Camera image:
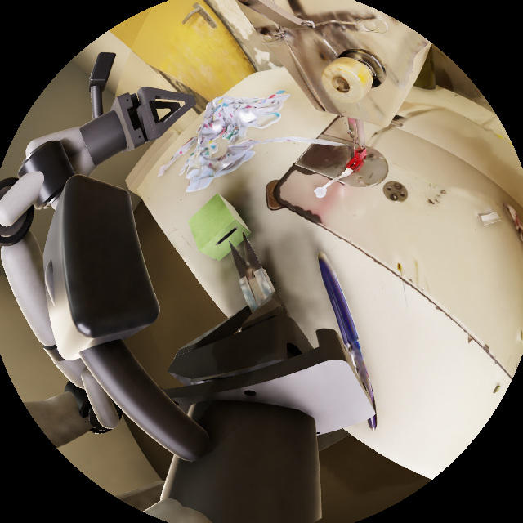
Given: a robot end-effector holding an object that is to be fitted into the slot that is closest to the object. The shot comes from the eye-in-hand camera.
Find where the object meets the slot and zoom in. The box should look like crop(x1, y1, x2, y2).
crop(170, 200, 300, 330)
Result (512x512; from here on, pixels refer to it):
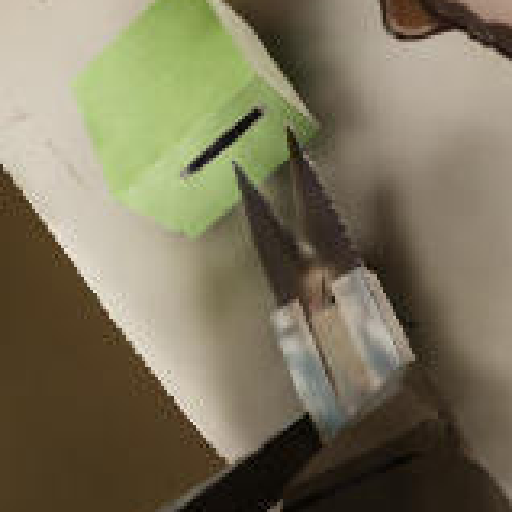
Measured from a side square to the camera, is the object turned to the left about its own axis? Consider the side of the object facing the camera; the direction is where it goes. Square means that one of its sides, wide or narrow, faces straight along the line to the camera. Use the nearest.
yes
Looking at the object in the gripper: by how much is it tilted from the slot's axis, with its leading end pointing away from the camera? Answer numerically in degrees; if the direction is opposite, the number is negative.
-11
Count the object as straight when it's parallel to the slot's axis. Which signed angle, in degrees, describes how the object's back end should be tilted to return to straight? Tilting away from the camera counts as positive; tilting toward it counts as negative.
-11°
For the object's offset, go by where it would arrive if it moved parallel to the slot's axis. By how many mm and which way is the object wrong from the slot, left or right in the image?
7.6 mm right
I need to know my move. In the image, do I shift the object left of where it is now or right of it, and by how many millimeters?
Left of it, 7.6 mm
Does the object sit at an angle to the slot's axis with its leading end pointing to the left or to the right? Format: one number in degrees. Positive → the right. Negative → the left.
7
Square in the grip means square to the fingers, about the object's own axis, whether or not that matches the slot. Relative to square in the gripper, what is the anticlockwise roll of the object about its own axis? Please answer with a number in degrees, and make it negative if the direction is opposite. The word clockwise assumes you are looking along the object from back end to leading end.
1
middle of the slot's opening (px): (224, 142)
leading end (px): (259, 140)
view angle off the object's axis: 61°
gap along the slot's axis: 7.1 mm
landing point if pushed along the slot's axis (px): (248, 121)
